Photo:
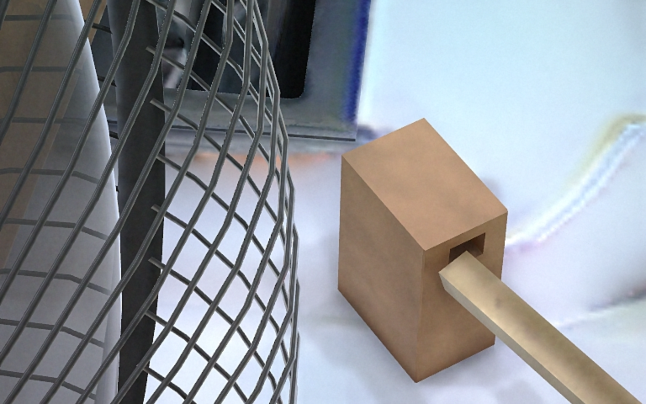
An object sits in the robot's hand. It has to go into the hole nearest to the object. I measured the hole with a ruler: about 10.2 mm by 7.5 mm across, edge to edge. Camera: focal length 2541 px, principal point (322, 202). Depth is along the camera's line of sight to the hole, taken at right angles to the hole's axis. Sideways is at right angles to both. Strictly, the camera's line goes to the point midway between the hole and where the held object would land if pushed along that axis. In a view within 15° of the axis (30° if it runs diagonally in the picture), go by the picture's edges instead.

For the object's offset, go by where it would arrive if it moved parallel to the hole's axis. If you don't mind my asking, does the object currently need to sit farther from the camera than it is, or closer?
farther
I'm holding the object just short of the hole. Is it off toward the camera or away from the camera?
It's off toward the camera.
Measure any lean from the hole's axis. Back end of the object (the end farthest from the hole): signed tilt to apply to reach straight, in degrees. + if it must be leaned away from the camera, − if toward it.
10°
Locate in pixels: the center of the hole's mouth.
(466, 251)
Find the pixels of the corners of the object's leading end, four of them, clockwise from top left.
(437, 272), (466, 250), (473, 267), (444, 288)
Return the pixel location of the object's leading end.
(455, 269)
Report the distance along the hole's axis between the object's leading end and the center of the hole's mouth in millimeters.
3 mm
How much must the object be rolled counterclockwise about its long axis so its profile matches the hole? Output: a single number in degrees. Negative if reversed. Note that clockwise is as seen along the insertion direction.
-15
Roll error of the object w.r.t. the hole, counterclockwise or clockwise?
Counterclockwise
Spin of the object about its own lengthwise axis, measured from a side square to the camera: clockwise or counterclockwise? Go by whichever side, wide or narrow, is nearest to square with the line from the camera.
Clockwise
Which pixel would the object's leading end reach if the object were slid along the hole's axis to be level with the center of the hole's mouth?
(447, 260)
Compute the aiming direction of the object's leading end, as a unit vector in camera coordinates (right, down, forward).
[-0.53, -0.48, 0.70]
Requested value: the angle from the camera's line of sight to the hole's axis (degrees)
58
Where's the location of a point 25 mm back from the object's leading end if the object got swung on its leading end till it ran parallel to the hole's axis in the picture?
(517, 341)
